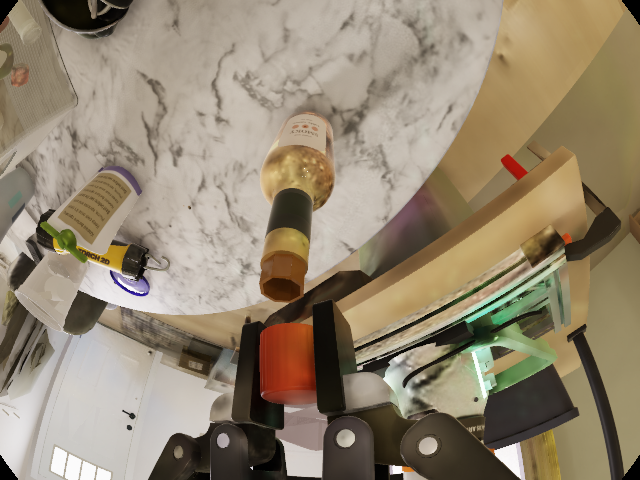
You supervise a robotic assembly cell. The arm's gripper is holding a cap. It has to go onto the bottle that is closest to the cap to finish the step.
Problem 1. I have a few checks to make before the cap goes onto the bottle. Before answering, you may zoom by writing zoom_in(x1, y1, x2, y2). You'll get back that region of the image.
zoom_in(200, 260, 370, 430)
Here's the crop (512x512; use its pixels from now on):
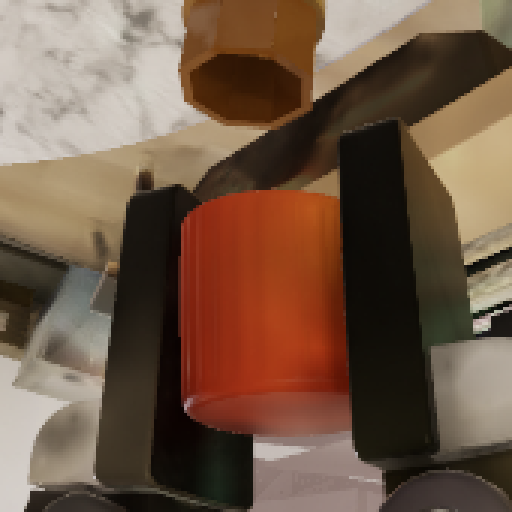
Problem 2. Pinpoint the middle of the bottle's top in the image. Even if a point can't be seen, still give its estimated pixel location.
[247, 90]
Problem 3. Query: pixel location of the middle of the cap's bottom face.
[282, 236]
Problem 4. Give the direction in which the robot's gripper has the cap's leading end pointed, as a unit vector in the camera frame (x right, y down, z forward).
[-0.05, -0.67, 0.74]
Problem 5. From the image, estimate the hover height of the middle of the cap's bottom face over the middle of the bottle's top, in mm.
21.5 mm
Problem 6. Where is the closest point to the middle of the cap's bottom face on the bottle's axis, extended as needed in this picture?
[229, 236]
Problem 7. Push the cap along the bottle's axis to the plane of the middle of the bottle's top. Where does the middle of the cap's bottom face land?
[293, 88]
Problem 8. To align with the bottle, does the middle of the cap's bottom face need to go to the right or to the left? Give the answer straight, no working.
left
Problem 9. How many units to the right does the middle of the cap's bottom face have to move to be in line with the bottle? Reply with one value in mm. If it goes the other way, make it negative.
-6.1
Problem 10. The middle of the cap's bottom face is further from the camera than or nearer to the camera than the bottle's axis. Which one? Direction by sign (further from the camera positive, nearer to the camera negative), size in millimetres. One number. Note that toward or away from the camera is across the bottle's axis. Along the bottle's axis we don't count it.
-1.5
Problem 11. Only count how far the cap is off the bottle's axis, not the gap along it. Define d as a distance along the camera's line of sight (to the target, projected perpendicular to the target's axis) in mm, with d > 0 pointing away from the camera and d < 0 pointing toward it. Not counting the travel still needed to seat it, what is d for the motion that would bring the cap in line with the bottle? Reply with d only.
1.5
